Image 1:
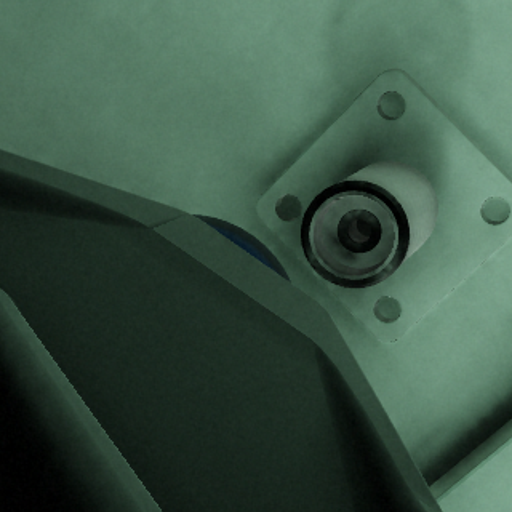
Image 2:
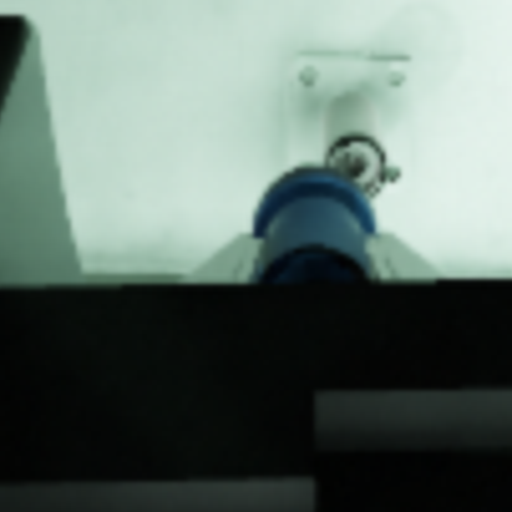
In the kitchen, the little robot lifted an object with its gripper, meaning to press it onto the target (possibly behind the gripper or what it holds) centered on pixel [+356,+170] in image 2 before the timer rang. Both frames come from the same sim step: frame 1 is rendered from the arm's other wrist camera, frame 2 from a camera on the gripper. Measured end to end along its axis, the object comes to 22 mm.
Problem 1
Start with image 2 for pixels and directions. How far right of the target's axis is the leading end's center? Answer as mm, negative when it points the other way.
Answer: -5.6

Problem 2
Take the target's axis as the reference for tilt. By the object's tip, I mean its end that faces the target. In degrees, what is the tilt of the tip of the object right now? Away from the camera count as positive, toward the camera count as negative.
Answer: -5.3°

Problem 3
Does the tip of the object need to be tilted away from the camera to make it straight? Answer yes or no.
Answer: yes

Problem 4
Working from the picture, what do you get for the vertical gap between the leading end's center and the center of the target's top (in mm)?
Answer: 21.4

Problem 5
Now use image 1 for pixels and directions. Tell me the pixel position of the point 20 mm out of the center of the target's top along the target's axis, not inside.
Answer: (290, 282)

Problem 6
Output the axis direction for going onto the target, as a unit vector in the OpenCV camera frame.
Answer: [0.39, -0.25, 0.88]

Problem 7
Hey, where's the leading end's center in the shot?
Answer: (194, 318)

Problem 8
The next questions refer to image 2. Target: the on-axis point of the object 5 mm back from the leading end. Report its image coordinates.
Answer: (314, 254)

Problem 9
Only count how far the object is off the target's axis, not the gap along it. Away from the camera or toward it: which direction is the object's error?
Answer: Toward the camera.

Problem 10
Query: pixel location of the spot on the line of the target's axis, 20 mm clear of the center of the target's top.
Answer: (365, 248)

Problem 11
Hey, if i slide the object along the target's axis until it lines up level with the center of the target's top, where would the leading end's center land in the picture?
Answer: (310, 146)

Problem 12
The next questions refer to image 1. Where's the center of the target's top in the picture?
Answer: (353, 235)

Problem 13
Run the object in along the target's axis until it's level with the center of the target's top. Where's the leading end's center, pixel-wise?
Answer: (275, 264)

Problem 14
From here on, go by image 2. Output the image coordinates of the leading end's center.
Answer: (314, 227)
